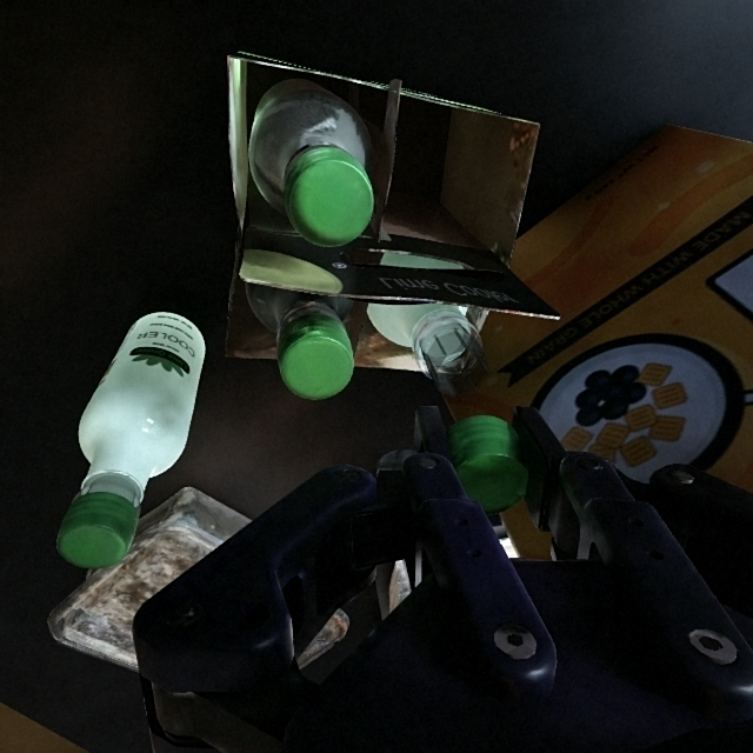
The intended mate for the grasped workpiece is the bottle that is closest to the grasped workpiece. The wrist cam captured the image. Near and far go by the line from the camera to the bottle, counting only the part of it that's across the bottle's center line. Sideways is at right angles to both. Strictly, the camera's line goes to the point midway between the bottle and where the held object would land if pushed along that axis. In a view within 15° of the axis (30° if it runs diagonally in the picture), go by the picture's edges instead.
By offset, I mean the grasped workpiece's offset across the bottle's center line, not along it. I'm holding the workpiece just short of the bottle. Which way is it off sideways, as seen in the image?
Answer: Left.
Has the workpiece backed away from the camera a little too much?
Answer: Yes
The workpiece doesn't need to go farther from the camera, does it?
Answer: No, it doesn't.
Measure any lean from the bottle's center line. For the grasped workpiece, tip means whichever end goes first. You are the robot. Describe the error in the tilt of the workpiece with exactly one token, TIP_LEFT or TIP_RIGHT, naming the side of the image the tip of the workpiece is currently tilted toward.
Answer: TIP_RIGHT
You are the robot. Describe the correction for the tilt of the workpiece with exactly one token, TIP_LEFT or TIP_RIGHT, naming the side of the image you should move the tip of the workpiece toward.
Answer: TIP_LEFT
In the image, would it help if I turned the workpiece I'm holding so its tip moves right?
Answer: No
